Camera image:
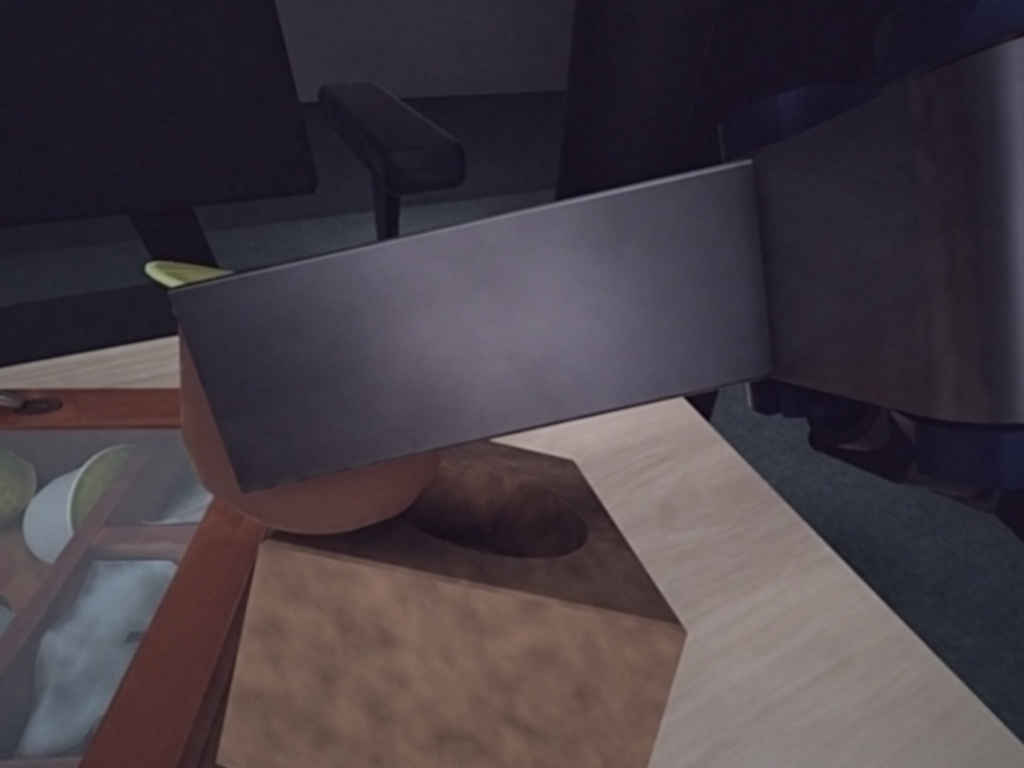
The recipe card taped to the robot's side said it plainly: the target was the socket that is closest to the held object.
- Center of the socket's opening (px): (486, 503)
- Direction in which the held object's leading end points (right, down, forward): [-0.30, 0.95, 0.14]
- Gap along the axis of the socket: 2.0 mm
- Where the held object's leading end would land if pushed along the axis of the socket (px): (305, 514)
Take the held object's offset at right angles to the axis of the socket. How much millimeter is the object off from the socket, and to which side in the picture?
34.3 mm to the left
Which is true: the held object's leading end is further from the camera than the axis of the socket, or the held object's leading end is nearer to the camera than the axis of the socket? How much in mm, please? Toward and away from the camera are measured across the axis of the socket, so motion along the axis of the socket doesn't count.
Nearer, 21.5 mm
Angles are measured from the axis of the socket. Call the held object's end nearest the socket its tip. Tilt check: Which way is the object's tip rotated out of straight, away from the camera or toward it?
The tip is rotated 3° away from the camera.
